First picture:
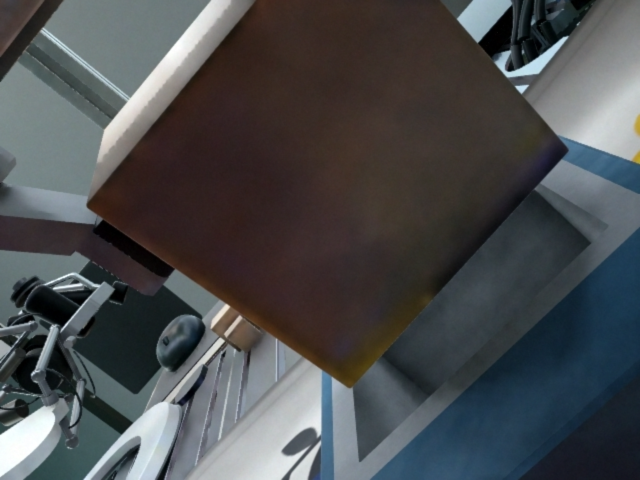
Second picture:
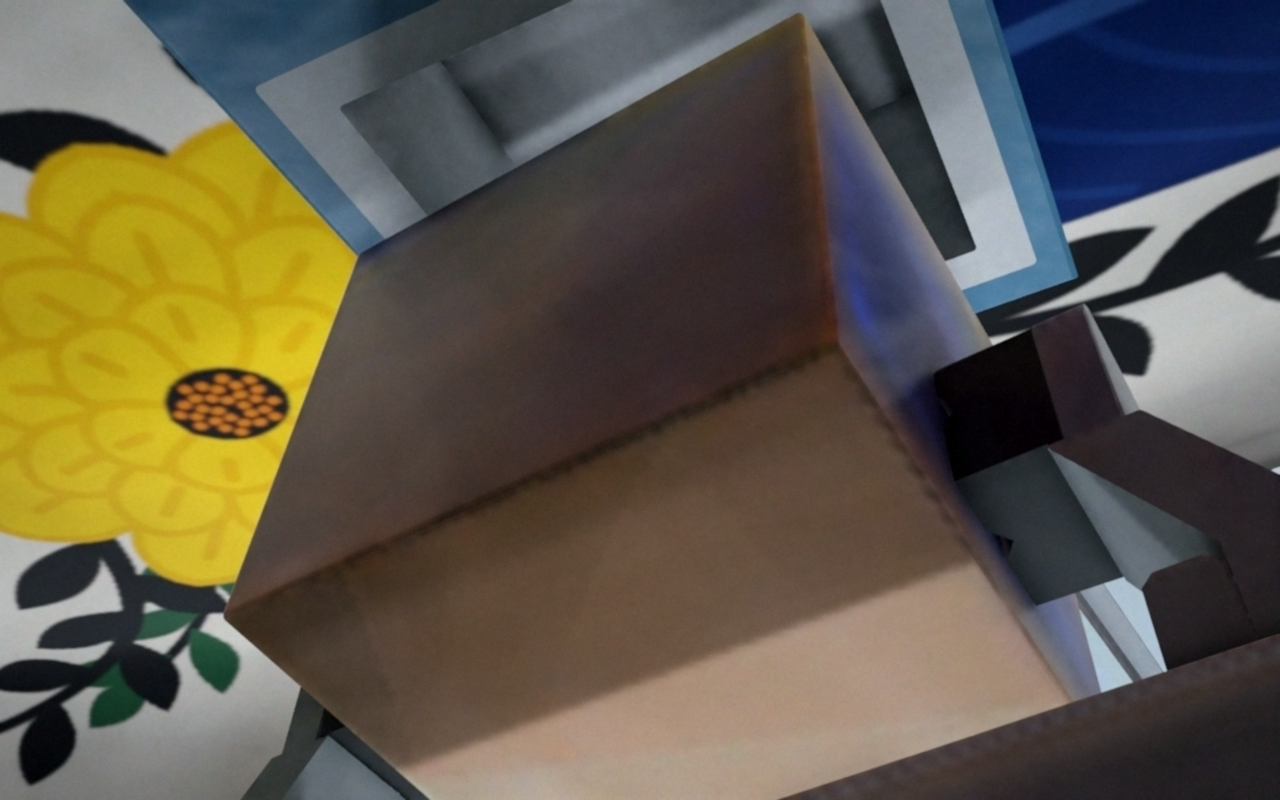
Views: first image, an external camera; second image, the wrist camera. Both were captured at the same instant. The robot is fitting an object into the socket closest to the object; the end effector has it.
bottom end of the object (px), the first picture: [398, 221]
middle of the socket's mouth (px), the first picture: [445, 289]
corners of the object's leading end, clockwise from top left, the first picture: [433, 100], [571, 150], [350, 391], [284, 268]
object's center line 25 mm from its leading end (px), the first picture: [319, 151]
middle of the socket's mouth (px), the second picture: [682, 184]
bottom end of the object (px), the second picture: [699, 327]
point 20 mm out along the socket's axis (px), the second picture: [701, 303]
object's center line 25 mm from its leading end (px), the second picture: [695, 464]
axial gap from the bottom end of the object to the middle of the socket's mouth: 16 mm
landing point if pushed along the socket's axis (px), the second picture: [685, 236]
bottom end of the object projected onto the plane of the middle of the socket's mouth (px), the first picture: [448, 266]

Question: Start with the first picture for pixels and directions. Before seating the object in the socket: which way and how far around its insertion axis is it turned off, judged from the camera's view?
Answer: counterclockwise 7°

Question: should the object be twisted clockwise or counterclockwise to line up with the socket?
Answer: clockwise

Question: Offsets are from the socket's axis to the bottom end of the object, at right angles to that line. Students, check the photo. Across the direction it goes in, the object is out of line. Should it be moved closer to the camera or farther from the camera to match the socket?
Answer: Closer

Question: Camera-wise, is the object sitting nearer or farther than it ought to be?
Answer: farther

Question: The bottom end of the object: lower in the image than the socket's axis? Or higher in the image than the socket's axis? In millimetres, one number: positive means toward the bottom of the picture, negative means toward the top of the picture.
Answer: -4

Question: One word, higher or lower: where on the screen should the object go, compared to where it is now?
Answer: lower

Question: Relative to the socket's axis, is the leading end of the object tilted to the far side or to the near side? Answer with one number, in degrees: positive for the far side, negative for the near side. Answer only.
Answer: 14
